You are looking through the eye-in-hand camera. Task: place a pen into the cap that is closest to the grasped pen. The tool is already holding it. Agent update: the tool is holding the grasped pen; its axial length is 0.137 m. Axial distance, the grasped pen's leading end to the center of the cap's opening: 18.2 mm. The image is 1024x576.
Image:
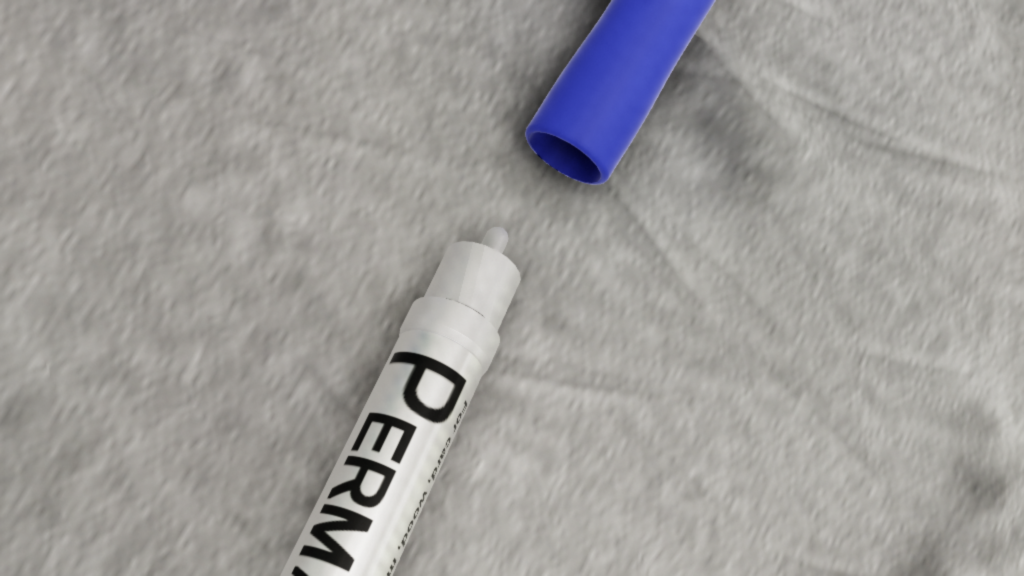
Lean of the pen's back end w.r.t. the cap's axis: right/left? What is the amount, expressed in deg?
6 deg right
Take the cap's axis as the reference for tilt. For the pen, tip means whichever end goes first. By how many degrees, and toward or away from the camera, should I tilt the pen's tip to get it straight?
15 degrees, toward the camera.
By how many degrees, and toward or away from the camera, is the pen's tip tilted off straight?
15 degrees, away from the camera.
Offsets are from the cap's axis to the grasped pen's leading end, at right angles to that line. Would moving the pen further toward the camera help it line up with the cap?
No
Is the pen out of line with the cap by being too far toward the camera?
Yes
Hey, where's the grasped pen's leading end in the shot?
(501, 229)
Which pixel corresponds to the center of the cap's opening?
(564, 157)
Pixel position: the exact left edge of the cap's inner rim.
(529, 135)
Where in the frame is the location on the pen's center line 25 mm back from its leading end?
(441, 354)
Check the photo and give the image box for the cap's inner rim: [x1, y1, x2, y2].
[529, 132, 600, 182]
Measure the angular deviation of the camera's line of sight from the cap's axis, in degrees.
70
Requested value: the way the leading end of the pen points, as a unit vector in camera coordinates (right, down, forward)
[0.36, -0.80, 0.48]
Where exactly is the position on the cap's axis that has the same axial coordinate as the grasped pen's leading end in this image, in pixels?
(510, 244)
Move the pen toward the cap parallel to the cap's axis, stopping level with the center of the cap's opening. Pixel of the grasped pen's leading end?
(556, 141)
